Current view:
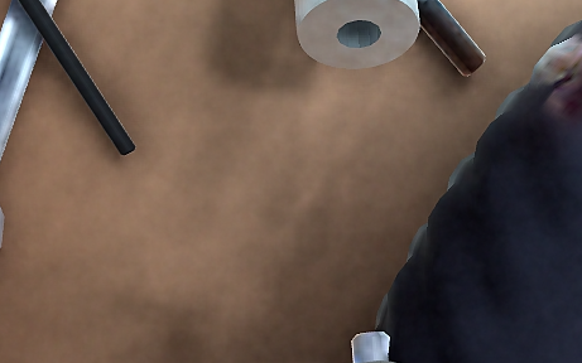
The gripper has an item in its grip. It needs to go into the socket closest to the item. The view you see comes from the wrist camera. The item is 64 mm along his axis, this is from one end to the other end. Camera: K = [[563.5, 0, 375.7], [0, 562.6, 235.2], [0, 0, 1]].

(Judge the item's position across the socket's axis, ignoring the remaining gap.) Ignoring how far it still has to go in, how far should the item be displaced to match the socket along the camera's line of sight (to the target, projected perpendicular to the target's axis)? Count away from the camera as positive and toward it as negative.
-8.6 mm

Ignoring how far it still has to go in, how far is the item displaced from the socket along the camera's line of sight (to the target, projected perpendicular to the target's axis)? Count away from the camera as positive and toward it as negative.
+8.6 mm

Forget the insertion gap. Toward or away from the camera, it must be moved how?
Toward the camera

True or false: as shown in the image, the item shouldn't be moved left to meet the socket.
True
